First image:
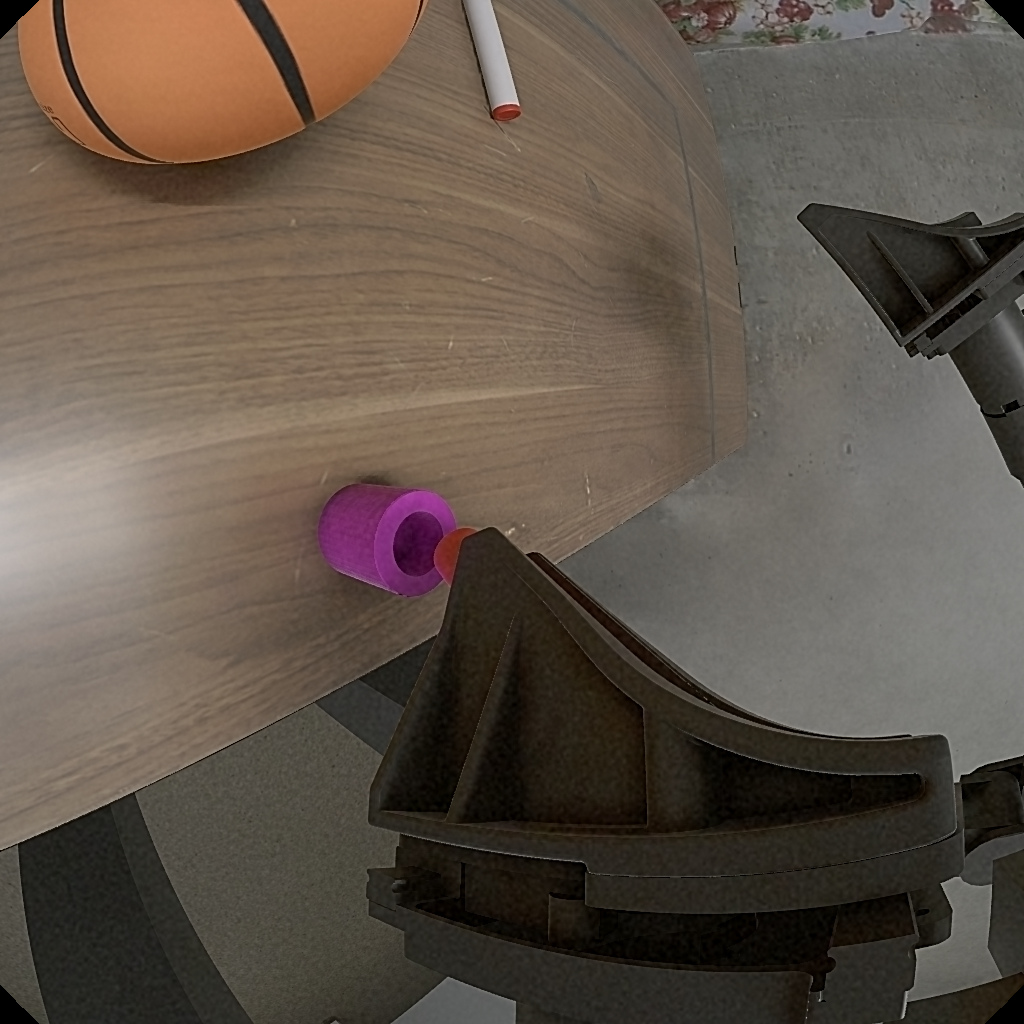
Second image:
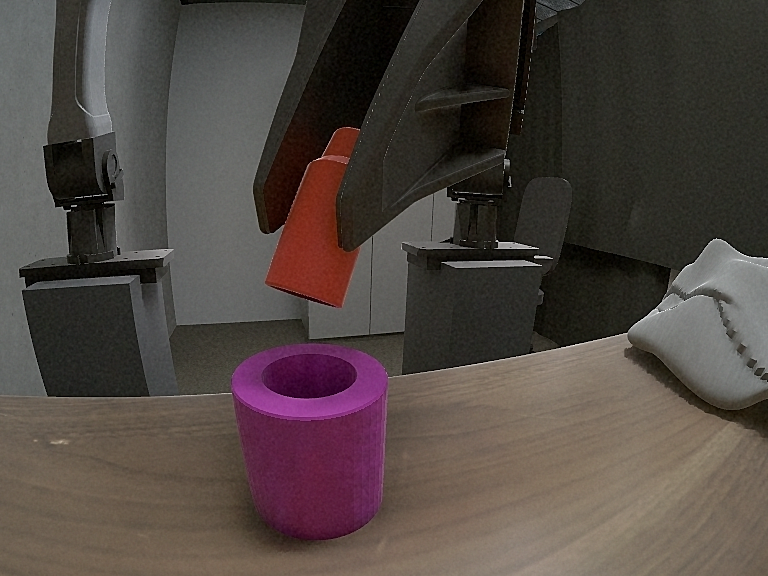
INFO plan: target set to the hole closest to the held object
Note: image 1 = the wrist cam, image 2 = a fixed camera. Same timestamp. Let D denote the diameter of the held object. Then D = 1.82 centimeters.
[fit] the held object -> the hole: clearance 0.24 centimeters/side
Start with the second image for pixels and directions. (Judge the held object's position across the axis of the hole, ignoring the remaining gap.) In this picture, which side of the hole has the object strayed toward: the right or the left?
It has strayed toward the left.
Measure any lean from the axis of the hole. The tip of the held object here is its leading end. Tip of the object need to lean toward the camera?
No
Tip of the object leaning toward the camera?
Yes
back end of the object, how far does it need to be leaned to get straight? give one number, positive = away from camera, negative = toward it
-19°
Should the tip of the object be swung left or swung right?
It should be swung right.
